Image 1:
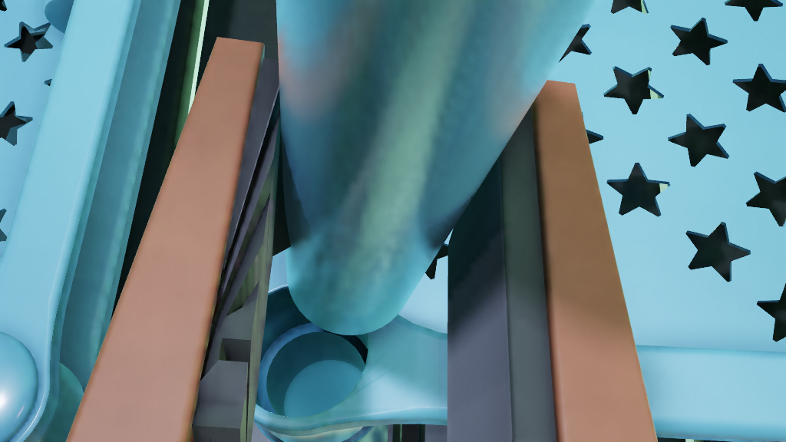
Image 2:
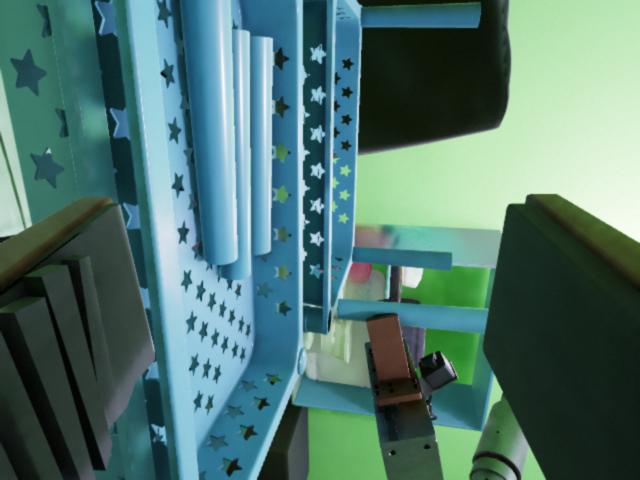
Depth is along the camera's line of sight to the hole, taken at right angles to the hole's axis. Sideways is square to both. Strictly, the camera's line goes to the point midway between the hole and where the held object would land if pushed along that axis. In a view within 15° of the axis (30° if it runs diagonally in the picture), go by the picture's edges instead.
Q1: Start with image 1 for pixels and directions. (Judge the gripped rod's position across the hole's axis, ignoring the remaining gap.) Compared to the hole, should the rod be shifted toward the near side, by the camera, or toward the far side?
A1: Toward the near side, 5.4 mm.
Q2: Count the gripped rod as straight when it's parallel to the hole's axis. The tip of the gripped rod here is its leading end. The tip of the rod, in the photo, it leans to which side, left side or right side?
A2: left
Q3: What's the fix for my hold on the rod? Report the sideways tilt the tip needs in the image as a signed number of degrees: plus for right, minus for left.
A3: 7.3°
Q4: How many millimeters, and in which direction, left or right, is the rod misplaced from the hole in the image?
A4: 10.3 mm, right
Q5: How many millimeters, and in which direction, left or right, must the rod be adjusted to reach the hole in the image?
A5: 10.3 mm, left
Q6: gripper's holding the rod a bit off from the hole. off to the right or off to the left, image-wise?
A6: to the right
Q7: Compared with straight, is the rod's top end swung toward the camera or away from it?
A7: The top end is swung toward the camera.
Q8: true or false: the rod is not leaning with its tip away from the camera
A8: false
